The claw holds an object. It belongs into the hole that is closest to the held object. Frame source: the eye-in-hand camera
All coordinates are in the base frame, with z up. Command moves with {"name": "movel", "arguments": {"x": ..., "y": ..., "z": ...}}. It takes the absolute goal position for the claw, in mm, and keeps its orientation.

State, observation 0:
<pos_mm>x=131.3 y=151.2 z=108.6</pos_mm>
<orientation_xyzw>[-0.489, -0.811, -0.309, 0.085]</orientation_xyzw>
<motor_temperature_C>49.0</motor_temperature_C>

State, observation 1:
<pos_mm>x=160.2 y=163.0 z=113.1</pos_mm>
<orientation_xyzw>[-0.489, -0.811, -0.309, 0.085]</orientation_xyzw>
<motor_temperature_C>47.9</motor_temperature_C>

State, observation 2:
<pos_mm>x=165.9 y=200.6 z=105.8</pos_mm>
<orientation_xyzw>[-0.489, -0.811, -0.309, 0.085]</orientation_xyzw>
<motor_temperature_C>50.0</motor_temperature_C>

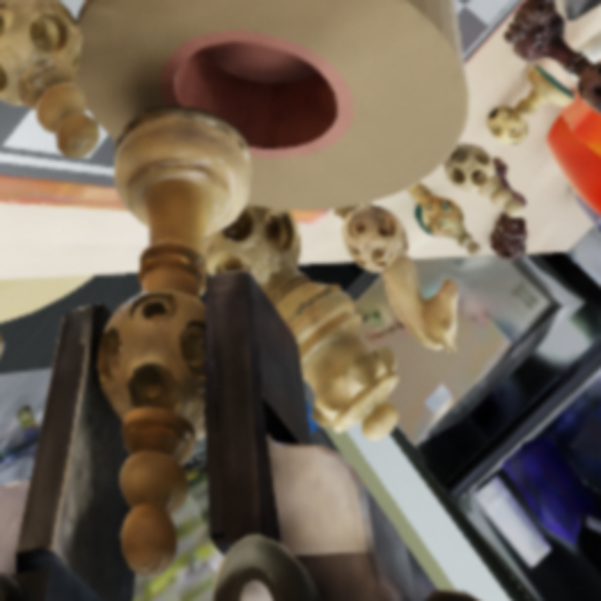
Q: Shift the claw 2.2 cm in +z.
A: {"name": "movel", "arguments": {"x": 165.9, "y": 200.6, "z": 127.8}}
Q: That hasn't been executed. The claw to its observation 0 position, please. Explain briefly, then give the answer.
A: Now at x=165.9 y=200.6 z=105.8
Move by x=-34.6 y=-49.4 z=2.8
x: 165.9 - 34.6 = 131.3
y: 200.6 - 49.4 = 151.2
z: 105.8 + 2.8 = 108.6
Final answer: {"name": "movel", "arguments": {"x": 131.3, "y": 151.2, "z": 108.6}}
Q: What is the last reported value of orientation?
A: [-0.489, -0.811, -0.309, 0.085]
